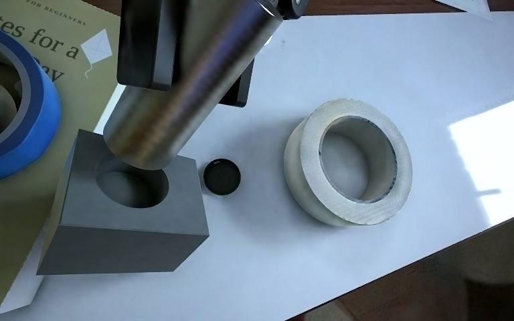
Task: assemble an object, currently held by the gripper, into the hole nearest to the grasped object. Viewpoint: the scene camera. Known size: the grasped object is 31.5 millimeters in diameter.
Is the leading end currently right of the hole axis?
No
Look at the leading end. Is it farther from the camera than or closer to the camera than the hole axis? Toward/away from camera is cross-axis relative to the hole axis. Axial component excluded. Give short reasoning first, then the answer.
Leading end at (141, 142), hole at (134, 178)
Gap along the axis ≈ 17.8 mm
Pushed straight in, it lands at (127, 166)
Its miss has a component of 6.9 px farther from the camera
Scale that way ≈ 1.53 px/mm
Offset = 6.9 / 1.53 = 4.5 mm
So: Farther
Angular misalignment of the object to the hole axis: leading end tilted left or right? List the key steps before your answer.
Leading end at (141, 142)
50 mm back along its center line: (199, 54)
If it were straight, that would be at (194, 49)
The difference has a component of 7.0 px right
At about 2.99 px/mm, that's 7.0 / 2.99 = 2.3 mm
Its back end leans asin(2.3 / 50) = 3° that way, so its leading end points left
So: Left
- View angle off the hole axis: 43 degrees
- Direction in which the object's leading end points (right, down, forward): [-0.64, 0.60, 0.48]
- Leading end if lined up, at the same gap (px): (149, 153)
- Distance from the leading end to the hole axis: 7.2 mm
